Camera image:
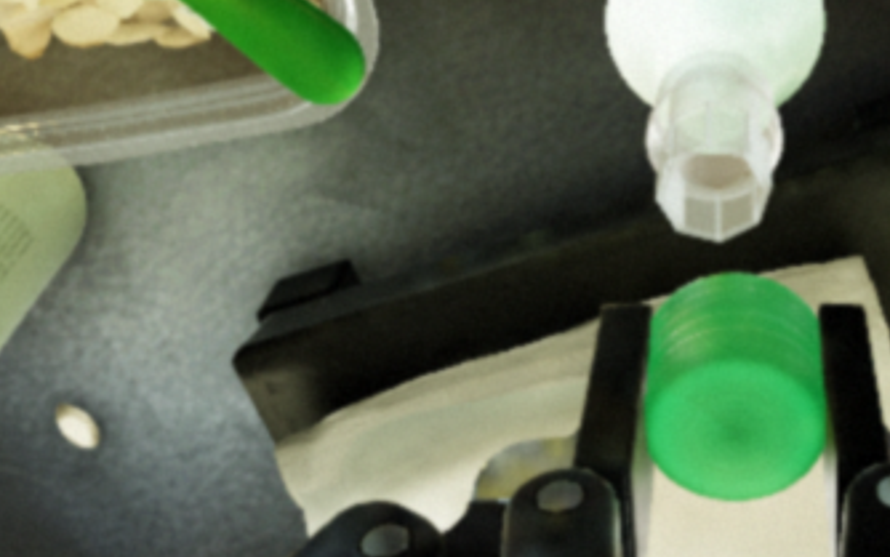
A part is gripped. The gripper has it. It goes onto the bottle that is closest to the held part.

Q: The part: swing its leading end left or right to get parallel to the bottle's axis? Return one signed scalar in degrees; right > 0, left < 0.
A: -0.7
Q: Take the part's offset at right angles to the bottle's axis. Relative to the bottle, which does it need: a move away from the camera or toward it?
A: away
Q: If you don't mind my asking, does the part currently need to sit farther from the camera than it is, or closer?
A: farther
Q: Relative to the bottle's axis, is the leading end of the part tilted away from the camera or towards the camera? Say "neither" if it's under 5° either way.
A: neither
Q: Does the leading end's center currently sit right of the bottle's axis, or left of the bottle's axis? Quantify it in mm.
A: Right, 3.3 mm
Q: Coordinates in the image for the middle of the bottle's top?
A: (713, 192)
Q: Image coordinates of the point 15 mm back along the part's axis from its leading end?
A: (734, 415)
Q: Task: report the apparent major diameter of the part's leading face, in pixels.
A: 175 px
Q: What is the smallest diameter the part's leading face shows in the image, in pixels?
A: 144 px
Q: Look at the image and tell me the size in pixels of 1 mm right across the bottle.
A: 5.7
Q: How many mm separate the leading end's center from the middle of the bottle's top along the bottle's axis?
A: 45.7 mm
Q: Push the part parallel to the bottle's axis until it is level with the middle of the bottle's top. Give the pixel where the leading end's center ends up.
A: (732, 165)
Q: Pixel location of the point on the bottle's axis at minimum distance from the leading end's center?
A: (712, 372)
